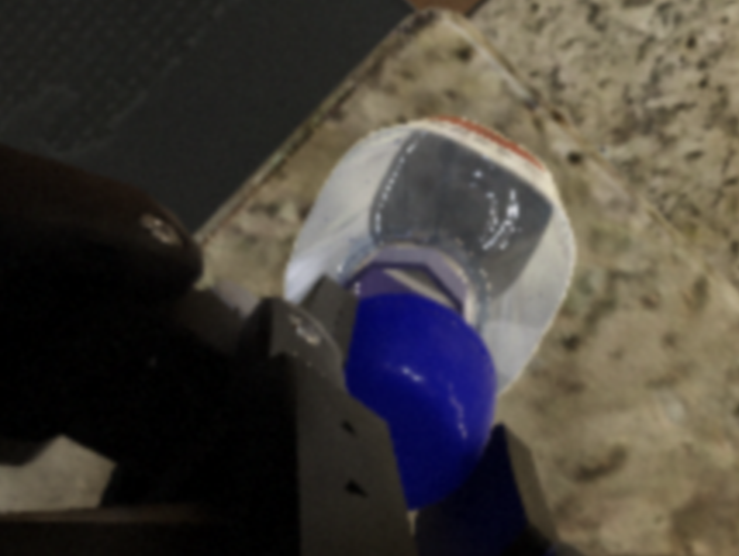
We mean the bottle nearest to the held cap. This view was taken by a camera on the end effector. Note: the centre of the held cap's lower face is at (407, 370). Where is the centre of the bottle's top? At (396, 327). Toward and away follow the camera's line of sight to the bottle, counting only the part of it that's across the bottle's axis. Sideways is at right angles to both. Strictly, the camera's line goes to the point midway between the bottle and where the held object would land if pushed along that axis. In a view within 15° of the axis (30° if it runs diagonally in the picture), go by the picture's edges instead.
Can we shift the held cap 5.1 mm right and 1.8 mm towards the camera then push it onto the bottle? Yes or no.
No. That move goes the wrong way. Tilt the held cap's rear end 16 degrees towards the camera, pivoting on its leading end. Shift the held cap 5.1 mm left and 1.8 mm towards the camera. Then slide it straight on.
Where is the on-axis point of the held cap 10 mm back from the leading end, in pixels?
(393, 403)
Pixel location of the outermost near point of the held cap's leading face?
(442, 299)
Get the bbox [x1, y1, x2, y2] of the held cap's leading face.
[320, 288, 497, 446]
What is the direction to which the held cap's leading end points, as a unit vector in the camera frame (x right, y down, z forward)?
[0.21, -0.35, 0.91]
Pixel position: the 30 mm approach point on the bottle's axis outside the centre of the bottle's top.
(367, 379)
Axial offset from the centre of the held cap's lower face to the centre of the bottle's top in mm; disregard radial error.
13.1 mm
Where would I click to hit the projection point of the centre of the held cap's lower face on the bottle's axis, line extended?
(385, 347)
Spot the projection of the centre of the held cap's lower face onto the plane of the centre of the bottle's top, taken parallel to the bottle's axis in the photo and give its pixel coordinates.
(416, 348)
